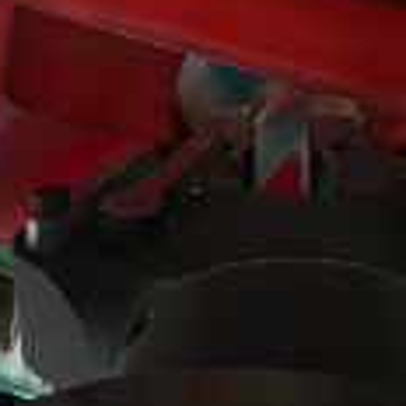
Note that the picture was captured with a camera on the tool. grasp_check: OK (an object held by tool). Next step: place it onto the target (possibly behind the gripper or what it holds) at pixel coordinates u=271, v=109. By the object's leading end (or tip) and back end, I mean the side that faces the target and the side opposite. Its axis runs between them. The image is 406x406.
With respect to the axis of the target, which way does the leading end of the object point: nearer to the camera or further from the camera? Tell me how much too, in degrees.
Nearer, 1.2°

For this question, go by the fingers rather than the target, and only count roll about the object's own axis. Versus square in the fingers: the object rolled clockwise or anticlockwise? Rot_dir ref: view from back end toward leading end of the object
Clockwise

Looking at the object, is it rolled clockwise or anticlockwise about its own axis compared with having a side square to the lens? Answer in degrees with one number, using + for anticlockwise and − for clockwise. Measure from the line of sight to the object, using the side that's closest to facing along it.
-26.5

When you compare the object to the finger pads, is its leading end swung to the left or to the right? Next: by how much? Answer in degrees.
Unclear from this view: somewhere between 9.0° left and 19.0° right. I'd look again from closer, or from another side.

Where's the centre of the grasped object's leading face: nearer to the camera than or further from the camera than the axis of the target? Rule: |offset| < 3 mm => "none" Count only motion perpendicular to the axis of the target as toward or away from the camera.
none

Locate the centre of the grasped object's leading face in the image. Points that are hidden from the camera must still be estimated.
(271, 128)

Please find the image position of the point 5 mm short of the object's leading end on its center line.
(271, 139)

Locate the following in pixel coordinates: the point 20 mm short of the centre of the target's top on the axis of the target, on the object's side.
(271, 153)

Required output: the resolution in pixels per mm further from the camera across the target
2.4

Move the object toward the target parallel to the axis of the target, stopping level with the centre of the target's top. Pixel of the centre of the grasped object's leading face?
(271, 109)
